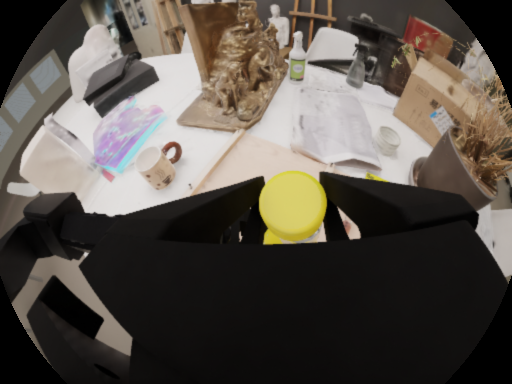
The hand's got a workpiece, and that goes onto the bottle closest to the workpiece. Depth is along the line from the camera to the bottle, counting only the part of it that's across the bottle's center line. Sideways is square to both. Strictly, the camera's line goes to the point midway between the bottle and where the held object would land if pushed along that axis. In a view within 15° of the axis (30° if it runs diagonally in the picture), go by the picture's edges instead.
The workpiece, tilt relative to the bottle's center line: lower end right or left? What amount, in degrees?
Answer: 5.1° right
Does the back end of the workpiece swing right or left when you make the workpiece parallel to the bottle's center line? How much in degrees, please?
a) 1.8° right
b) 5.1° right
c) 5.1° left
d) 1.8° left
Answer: b
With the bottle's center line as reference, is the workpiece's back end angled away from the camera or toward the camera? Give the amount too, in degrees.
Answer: 9.9° toward
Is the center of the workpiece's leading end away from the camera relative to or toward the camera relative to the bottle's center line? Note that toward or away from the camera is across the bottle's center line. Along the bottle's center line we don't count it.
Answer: Toward
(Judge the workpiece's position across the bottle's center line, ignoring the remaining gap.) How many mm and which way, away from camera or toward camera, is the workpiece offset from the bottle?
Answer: 7.9 mm toward the camera.
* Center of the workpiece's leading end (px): (293, 211)
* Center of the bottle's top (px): (302, 220)
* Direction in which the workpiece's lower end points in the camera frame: [0.23, 0.35, 0.91]
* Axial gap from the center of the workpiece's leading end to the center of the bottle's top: 27.3 mm
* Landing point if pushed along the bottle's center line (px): (289, 226)
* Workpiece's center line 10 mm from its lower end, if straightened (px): (296, 202)
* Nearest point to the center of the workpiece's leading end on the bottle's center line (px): (310, 202)
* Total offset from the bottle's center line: 10.5 mm
